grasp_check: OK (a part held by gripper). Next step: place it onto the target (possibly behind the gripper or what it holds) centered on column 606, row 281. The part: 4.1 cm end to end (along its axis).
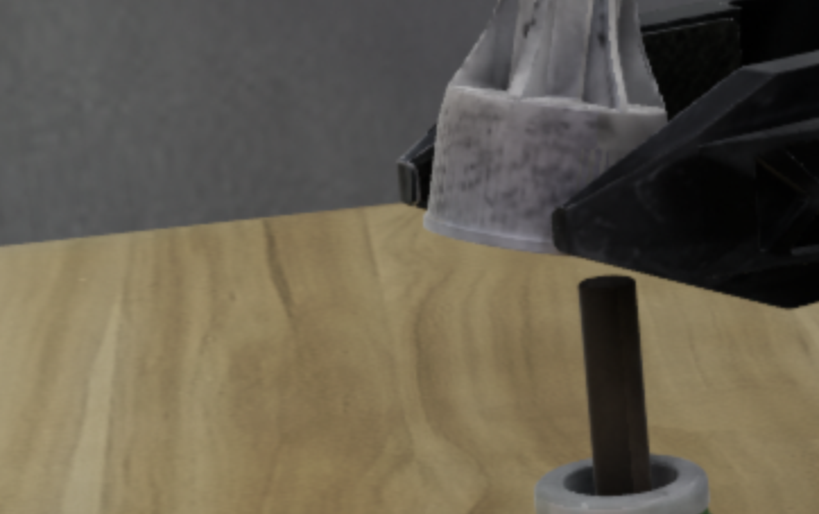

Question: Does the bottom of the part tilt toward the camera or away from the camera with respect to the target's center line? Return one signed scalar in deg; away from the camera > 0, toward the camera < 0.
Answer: -6
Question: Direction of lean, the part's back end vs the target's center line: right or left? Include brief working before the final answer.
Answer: Bottom at (539, 239)
20 mm back along its center line: (560, 73)
If it were straight, that would be at (524, 75)
The difference has a component of 35.6 px right
At about 8.51 px/mm, that's 35.6 / 8.51 = 4.2 mm
Its back end leans asin(4.2 / 20) = 12° that way, so its bottom points left
So: right
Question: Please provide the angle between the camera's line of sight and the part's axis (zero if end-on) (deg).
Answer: 83
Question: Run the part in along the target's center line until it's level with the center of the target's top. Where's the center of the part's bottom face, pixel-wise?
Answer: (544, 291)
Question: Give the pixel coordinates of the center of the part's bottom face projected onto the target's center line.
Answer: (602, 229)
